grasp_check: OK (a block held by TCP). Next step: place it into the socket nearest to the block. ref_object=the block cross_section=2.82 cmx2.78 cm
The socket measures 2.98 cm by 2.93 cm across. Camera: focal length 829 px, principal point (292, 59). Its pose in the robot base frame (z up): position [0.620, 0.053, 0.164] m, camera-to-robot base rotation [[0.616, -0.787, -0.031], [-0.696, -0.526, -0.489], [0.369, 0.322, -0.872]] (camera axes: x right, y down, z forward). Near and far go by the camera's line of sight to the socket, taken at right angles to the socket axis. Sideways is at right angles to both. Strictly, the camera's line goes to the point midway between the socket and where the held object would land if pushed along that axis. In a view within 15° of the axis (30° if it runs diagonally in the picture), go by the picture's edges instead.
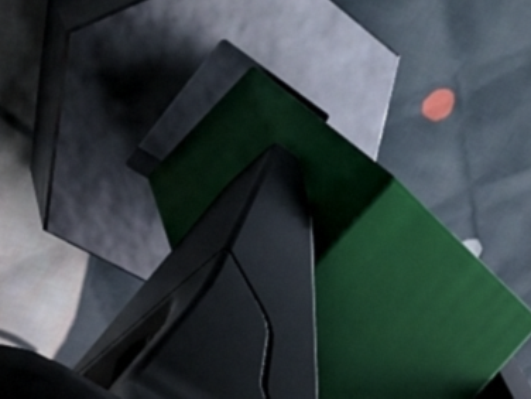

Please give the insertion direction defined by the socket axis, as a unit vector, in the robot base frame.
[0.00, 0.00, -1.00]
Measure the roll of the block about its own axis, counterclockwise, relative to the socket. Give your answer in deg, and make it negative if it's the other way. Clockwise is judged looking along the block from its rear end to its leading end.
-7.2
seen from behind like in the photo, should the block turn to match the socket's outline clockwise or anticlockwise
anticlockwise
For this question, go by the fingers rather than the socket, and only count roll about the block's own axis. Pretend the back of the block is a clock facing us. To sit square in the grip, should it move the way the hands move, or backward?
It should move backward, 5.6°.
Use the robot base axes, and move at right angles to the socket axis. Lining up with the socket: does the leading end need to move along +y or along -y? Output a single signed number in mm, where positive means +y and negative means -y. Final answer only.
3.5
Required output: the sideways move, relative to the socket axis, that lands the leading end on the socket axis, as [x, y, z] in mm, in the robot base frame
[1.3, 3.5, 0.0]
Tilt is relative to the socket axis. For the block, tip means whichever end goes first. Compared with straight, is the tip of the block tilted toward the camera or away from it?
The tip is tilted 11.7° away from the camera.
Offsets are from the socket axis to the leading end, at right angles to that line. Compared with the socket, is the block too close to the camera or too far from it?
Too far
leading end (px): (251, 167)
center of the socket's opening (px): (231, 139)
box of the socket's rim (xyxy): [123, 36, 331, 232]
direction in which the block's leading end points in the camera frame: [-0.26, -0.17, 0.95]
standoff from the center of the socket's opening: 6.3 mm
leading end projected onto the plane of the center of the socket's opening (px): (240, 153)
